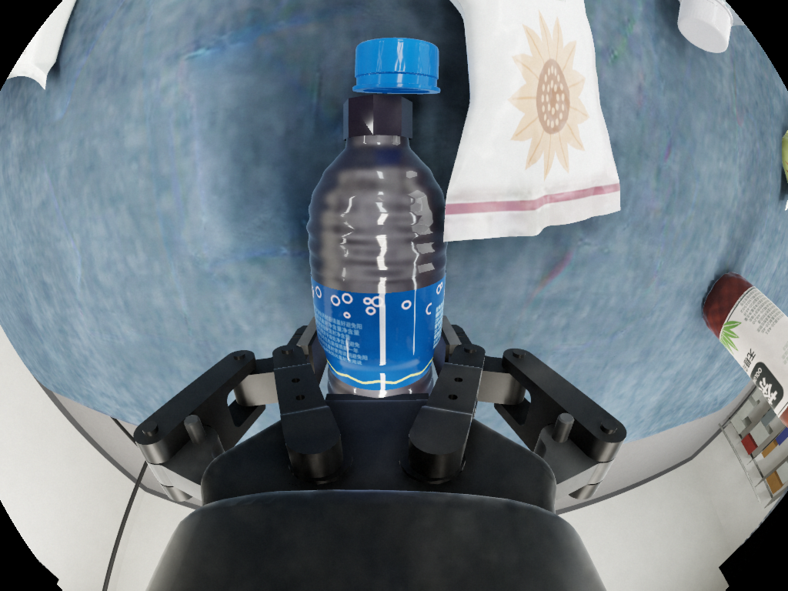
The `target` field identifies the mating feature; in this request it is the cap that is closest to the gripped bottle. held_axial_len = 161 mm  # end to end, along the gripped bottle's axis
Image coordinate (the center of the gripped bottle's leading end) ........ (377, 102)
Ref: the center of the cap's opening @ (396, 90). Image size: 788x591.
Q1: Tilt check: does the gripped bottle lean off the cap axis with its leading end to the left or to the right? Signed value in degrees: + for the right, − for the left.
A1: -1
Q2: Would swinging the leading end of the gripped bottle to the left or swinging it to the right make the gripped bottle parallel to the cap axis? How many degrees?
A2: Right, 1 degree
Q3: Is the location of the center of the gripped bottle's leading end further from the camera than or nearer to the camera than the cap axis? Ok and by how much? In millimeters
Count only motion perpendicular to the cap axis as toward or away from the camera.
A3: Unclear from this view: probably between 11.0 mm nearer and 8.0 mm further. A closer look or another angle would help.
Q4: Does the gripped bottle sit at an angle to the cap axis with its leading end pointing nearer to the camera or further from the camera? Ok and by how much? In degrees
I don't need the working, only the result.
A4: Further, 11 degrees
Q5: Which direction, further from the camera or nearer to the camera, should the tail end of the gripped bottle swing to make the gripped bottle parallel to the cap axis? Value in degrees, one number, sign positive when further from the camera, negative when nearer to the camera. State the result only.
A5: 11
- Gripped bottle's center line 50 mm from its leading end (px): (377, 227)
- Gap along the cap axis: 4.7 mm
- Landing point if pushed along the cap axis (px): (377, 90)
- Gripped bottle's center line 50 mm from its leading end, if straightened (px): (377, 221)
